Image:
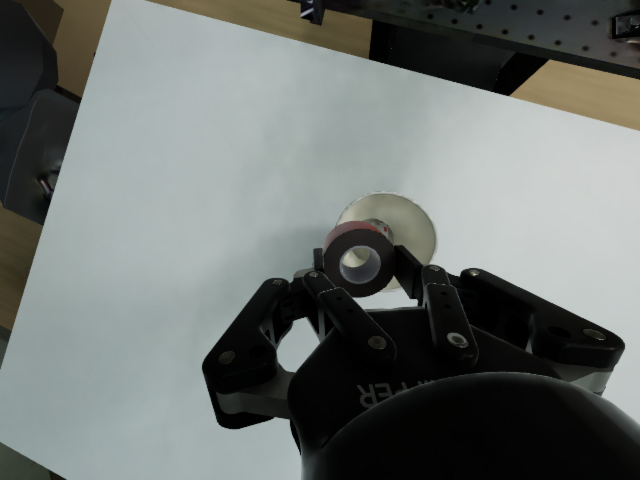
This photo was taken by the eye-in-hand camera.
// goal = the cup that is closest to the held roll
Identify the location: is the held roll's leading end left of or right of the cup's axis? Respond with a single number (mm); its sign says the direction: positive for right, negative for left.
-26.0
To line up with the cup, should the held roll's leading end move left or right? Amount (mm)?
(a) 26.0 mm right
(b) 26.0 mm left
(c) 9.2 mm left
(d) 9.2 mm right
a
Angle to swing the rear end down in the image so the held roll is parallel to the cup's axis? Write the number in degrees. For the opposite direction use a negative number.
-17
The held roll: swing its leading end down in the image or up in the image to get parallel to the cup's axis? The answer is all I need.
down
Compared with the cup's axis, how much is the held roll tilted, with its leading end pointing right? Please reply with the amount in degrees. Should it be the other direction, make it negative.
-9
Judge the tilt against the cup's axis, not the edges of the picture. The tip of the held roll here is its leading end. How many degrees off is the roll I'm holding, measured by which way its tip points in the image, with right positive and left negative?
-9°
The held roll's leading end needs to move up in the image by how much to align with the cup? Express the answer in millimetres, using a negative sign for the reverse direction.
9.2
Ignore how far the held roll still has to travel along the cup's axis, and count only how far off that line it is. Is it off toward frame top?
No
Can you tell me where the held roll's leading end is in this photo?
(354, 252)
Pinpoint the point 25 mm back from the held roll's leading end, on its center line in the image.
(360, 265)
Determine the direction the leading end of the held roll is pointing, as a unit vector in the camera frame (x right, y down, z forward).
[-0.03, -0.30, 0.95]
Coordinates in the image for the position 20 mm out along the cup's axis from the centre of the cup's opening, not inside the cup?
(387, 241)
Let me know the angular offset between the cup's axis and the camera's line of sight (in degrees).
8 degrees
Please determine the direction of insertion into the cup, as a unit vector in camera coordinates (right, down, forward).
[0.13, 0.00, 0.99]
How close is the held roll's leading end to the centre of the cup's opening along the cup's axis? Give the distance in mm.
Hard to tell when looking along the axis: roughly 10 to 32 mm. A side view would settle it.
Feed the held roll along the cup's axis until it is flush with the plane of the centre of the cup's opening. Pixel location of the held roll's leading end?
(353, 251)
